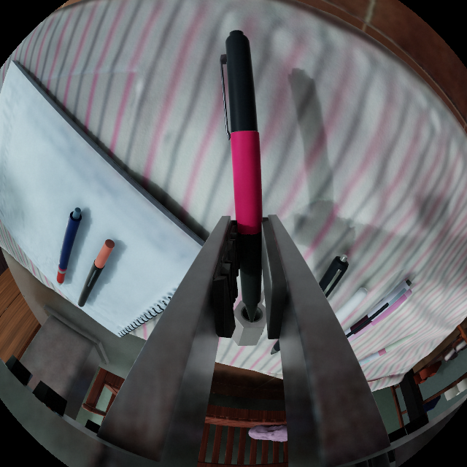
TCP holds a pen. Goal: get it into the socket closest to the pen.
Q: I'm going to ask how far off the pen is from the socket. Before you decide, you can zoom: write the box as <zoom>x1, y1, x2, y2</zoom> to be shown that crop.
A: <zoom>200, 260, 300, 360</zoom>
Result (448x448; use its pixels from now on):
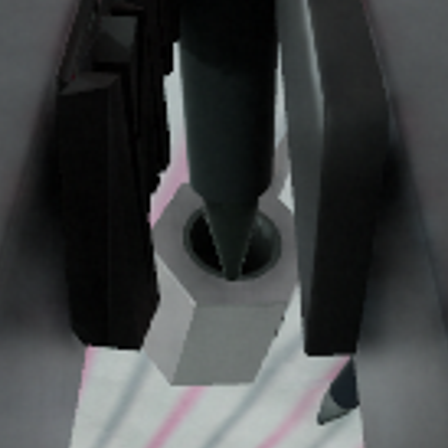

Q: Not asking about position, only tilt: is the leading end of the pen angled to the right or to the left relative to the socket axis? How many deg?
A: Right, 12 deg

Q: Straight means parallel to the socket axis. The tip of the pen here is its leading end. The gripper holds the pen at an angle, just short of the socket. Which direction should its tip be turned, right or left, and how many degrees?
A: Left, 12 degrees

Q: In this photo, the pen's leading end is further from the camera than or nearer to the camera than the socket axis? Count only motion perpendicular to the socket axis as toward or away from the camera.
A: Nearer

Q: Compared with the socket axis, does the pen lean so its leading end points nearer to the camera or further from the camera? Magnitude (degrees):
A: Nearer, 5 deg

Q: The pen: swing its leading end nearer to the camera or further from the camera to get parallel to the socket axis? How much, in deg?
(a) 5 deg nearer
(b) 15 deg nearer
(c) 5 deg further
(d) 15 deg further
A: c

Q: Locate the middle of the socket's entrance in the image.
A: (232, 239)

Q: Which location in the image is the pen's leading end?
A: (232, 275)

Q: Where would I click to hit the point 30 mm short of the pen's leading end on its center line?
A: (228, 74)

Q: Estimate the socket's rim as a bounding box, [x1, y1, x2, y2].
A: [189, 206, 275, 274]

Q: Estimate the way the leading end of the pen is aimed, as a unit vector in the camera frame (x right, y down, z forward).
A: [0.06, 0.93, 0.36]

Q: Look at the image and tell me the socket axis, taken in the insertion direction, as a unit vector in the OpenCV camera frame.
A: [-0.12, 0.86, 0.50]

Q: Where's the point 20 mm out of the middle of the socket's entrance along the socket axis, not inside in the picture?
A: (264, 135)

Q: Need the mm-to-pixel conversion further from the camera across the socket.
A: 6.0

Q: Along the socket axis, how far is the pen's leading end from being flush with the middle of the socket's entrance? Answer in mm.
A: 2.1 mm

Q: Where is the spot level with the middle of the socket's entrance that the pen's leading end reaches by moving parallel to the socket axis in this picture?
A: (229, 284)

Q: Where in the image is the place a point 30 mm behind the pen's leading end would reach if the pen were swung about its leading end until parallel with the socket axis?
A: (286, 103)

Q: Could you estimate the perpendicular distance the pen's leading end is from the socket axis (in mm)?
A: 7.2 mm
